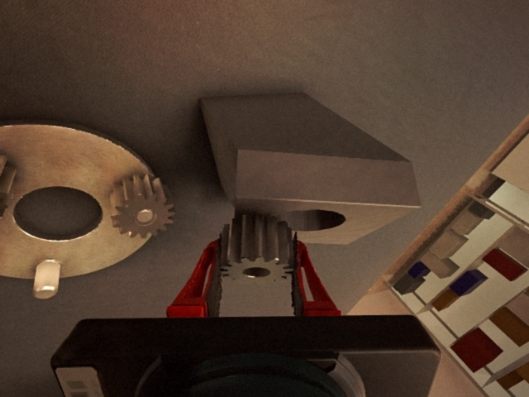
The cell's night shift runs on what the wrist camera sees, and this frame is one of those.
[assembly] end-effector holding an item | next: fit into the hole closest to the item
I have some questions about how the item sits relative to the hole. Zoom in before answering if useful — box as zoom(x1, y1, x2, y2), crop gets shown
zoom(60, 107, 350, 397)
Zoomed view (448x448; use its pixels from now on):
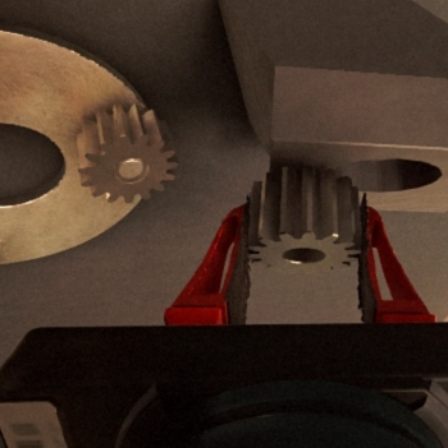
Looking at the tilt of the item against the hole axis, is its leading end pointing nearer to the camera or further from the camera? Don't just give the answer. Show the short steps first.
If it were straight, the item would be seen about 75° from end-on
It's seen about 62° from end-on
Its back end leans 75 - 62 = 13° nearer to the camera, so its leading end points further from the camera
Final answer: Further
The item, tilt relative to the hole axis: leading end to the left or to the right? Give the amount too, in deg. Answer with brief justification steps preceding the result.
Leading end at (304, 193)
20 mm back along its center line: (303, 241)
If it were straight, that would be at (303, 244)
The difference has a component of 1.9 px to the right
At about 2.68 px/mm, that's 1.9 / 2.68 = 0.7 mm
Its back end leans asin(0.7 / 20) = 2° that way, so its leading end points to the left
Final answer: 2° left
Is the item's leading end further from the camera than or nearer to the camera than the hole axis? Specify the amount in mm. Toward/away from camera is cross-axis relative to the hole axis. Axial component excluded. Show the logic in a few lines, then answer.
Leading end at (304, 193), hole at (382, 177)
Gap along the axis ≈ 7.0 mm
Pushed straight in, it lands at (304, 176)
Its miss has a component of 1.9 px nearer to the camera
Scale that way ≈ 0.72 px/mm
Offset = 1.9 / 0.72 = 2.6 mm
Final answer: 2.6 mm nearer
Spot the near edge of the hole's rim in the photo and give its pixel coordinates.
(388, 158)
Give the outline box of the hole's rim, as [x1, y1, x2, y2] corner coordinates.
[325, 158, 441, 192]
